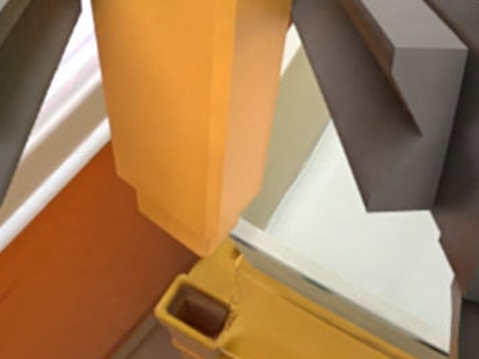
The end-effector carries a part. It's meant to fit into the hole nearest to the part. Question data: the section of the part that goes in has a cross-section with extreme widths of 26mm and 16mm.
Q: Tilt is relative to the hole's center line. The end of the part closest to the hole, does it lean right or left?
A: It leans left.

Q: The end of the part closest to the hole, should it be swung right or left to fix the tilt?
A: It should be swung right.

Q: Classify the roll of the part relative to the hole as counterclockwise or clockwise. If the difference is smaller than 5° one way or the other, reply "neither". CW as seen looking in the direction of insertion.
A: Clockwise

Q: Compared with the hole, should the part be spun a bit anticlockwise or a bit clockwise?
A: anticlockwise

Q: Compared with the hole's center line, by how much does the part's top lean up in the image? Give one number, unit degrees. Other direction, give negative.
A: +12.1

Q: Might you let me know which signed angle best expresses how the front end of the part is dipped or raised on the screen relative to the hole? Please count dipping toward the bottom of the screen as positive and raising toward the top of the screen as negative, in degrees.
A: +12.1°

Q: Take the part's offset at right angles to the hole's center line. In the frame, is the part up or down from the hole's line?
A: It's up from the line in the frame.
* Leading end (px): [187, 213]
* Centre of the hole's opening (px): [196, 311]
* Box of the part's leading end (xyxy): [134, 170, 241, 260]
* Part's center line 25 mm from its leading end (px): [187, 166]
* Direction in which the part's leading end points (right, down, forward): [0.01, 0.67, 0.75]

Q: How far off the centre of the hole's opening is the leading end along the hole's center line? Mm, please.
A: Hard to tell when looking along the axis: roughly 132 to 166 mm. A look from the side would help.
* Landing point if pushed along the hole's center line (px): [196, 297]
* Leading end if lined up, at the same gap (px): [188, 239]
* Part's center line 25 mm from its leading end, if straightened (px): [184, 185]
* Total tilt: 12.2°
